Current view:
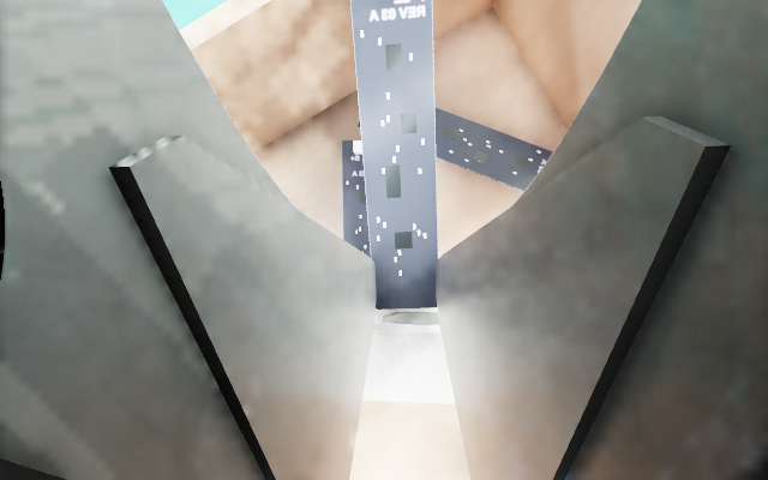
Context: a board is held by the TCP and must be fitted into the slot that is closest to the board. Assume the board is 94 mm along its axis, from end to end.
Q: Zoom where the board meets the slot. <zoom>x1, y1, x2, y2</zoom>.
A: <zoom>230, 70, 540, 380</zoom>
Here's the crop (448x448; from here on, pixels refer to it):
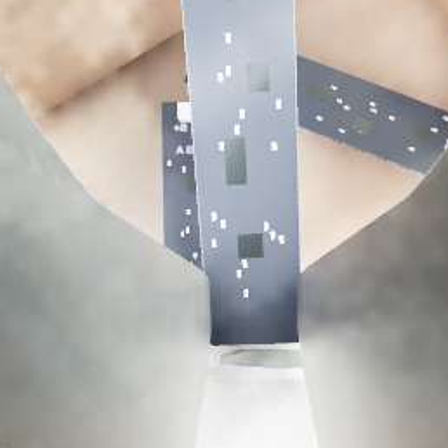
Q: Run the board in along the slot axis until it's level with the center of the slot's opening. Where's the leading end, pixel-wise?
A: [255, 354]
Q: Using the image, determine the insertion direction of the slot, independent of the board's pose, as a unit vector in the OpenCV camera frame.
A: [0.00, 0.94, 0.33]
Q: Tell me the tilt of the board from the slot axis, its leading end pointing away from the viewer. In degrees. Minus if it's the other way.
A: -2.1
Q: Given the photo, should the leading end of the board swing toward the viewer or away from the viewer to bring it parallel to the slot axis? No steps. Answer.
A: Away
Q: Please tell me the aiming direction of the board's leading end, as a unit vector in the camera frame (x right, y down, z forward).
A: [0.06, 0.96, 0.29]
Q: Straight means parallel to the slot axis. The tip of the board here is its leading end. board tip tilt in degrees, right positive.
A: 4.1
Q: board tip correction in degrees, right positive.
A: -4.1
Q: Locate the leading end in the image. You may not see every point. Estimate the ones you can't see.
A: [255, 343]
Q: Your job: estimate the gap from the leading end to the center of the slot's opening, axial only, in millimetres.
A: 2.7 mm
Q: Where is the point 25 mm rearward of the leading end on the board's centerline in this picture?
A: [250, 230]
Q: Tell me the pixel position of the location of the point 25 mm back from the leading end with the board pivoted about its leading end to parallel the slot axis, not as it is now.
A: [258, 232]
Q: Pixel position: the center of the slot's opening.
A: [289, 359]
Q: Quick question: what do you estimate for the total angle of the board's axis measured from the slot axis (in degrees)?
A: 4.6 deg
